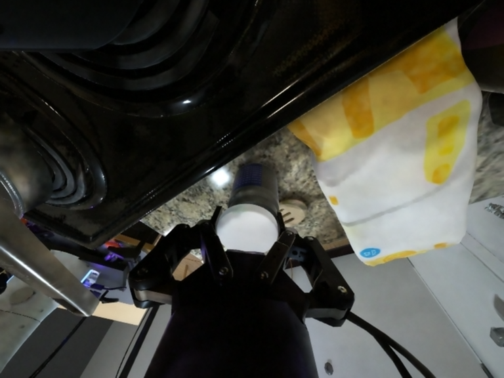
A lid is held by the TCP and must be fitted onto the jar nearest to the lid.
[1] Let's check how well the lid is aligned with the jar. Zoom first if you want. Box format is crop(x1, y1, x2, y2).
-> crop(180, 160, 300, 280)
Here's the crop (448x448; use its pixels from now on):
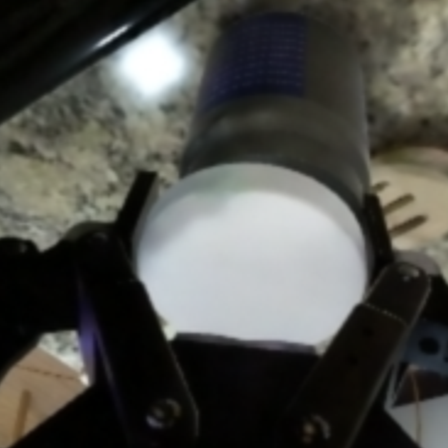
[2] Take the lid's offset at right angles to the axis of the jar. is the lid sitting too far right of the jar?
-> no
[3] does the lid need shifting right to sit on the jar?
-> yes
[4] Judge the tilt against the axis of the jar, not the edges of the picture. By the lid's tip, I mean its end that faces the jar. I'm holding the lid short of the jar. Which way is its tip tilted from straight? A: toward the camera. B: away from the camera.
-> B
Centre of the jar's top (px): [270, 224]
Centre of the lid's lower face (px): [253, 252]
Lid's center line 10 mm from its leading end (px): [250, 277]
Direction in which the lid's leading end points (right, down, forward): [0.06, -0.51, 0.86]
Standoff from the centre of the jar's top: 11 mm
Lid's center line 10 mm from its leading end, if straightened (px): [249, 280]
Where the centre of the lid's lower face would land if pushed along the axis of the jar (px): [257, 222]
